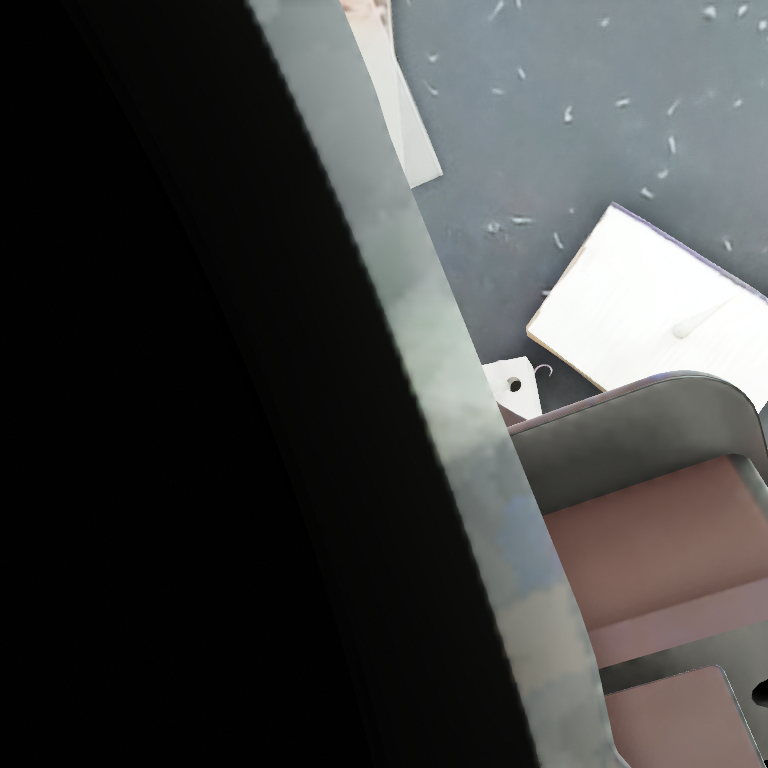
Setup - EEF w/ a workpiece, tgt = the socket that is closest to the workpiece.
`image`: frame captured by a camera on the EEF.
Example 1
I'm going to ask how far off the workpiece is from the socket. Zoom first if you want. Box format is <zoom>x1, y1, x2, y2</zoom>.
<zoom>450, 340, 550, 440</zoom>
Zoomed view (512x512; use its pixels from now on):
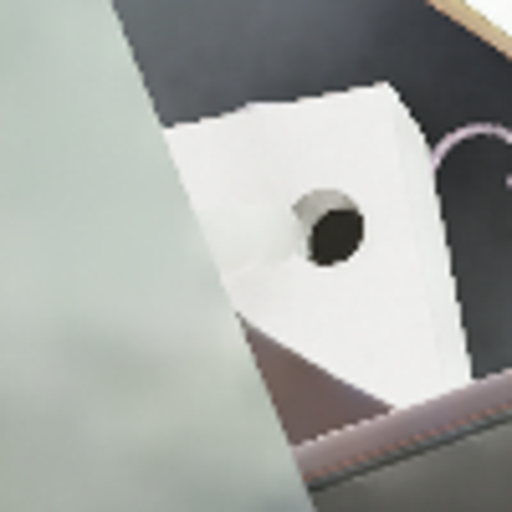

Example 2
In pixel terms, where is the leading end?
[271, 234]

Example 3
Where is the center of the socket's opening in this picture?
[325, 226]

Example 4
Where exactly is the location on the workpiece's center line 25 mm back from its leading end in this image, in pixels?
[247, 239]

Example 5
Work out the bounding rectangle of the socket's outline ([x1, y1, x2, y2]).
[286, 187, 364, 266]

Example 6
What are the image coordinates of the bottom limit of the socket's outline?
[326, 266]

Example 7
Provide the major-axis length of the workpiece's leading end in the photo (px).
62

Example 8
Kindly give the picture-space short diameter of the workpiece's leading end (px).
61

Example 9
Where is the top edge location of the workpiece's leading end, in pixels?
[270, 203]

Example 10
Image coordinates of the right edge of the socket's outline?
[365, 225]

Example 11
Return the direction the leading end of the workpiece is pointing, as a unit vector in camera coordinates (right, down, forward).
[0.21, -0.02, 0.98]

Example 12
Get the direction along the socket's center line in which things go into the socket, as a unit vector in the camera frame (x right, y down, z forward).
[0.24, 0.09, 0.97]

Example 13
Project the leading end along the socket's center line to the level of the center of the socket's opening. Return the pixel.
[271, 234]

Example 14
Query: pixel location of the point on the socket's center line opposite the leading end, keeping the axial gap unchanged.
[325, 226]

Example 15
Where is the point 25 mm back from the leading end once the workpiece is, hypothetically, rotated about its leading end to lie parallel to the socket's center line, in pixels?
[236, 206]

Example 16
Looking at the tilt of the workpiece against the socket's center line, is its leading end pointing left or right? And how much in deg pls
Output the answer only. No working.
2° left

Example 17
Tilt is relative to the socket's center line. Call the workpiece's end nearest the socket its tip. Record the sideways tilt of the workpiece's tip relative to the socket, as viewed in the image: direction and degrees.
Left, 2°

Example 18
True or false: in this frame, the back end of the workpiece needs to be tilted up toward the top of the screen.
True

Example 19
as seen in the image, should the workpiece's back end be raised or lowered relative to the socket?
it should be raised.

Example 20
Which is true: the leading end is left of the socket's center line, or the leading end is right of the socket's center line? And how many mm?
4 mm left

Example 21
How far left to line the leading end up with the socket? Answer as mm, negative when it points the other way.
-4

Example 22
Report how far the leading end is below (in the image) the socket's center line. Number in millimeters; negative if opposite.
1

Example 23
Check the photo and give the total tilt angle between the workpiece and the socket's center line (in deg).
6
